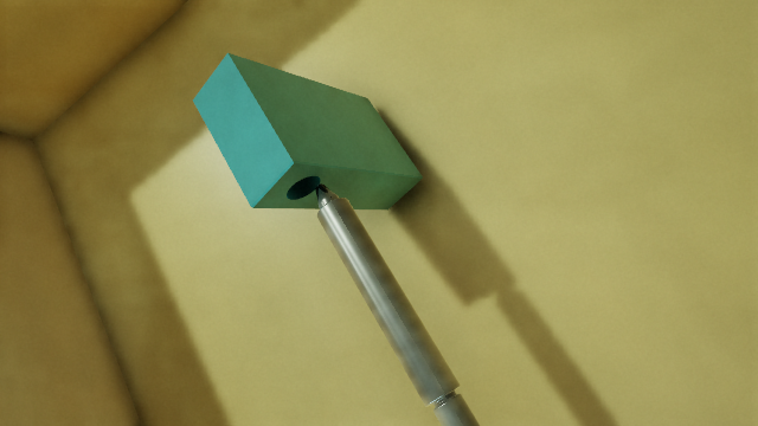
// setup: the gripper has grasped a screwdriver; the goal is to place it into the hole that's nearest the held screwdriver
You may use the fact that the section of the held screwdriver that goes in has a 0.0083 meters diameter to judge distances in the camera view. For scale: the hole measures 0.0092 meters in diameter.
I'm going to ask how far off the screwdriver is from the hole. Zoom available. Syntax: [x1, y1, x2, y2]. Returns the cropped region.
[230, 90, 390, 250]
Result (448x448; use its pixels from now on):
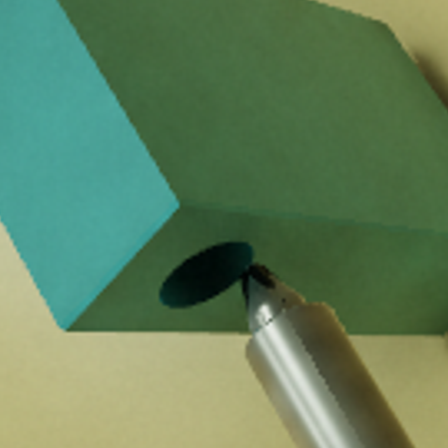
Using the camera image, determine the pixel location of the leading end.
[249, 266]
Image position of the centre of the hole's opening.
[207, 275]
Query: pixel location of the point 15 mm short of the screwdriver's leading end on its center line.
[333, 408]
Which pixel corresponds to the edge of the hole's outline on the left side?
[160, 302]
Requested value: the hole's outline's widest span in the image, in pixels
106 px
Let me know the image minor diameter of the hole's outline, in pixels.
47 px
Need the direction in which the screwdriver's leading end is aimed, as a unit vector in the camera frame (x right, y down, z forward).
[-0.50, -0.79, 0.36]
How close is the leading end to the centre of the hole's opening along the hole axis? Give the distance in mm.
2.4 mm
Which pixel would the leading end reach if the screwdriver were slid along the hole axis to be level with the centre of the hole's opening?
[235, 245]
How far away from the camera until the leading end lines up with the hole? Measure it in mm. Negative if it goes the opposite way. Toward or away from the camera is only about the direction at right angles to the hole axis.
+2.2
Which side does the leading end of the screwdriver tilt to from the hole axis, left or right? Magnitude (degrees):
Right, 1°
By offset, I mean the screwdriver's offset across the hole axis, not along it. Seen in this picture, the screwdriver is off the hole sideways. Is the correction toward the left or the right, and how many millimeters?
Toward the left, 3.5 mm
